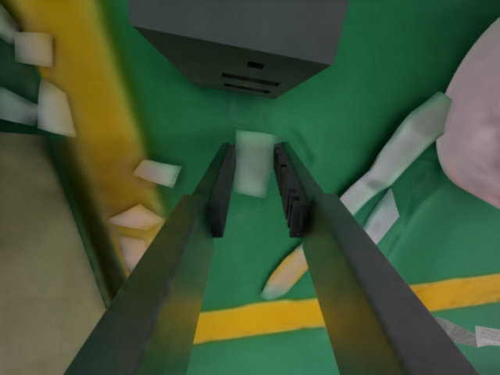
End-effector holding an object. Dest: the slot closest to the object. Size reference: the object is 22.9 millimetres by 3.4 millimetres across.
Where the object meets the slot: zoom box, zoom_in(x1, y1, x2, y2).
zoom_in(150, 30, 370, 250)
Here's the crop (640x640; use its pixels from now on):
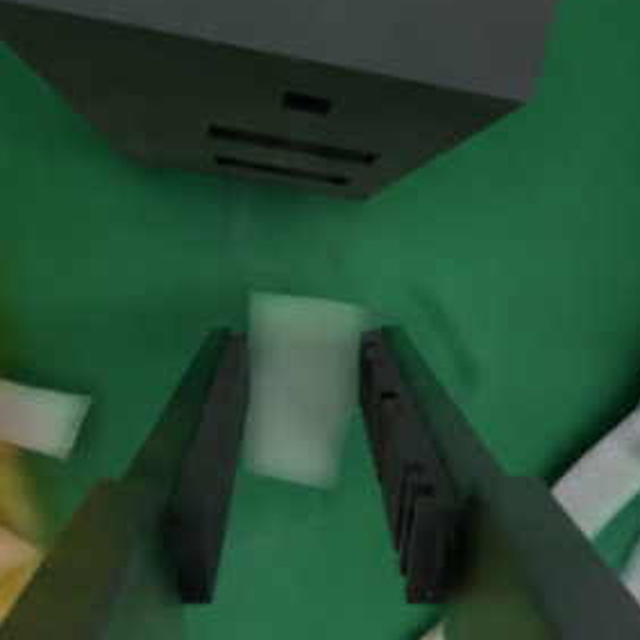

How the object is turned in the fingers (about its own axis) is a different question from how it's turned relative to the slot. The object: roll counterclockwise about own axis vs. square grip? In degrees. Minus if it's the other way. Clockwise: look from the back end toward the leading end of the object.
+4.5

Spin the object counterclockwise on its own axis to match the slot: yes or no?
no

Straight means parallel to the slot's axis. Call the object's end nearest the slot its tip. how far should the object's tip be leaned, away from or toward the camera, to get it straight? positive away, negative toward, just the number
-3.8°

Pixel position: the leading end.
[314, 298]

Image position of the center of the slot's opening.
[291, 145]

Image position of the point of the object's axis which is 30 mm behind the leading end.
[290, 458]

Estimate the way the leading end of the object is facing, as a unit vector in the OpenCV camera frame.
[0.14, -0.96, -0.25]

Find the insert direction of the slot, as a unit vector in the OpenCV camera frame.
[0.14, -0.94, -0.32]

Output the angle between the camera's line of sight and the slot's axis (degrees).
78.2°

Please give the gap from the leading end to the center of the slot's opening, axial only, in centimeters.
2.34 cm

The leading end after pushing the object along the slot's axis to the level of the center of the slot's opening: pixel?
[335, 152]

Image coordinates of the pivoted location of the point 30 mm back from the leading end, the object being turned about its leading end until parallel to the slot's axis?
[291, 455]

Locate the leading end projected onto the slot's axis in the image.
[274, 292]
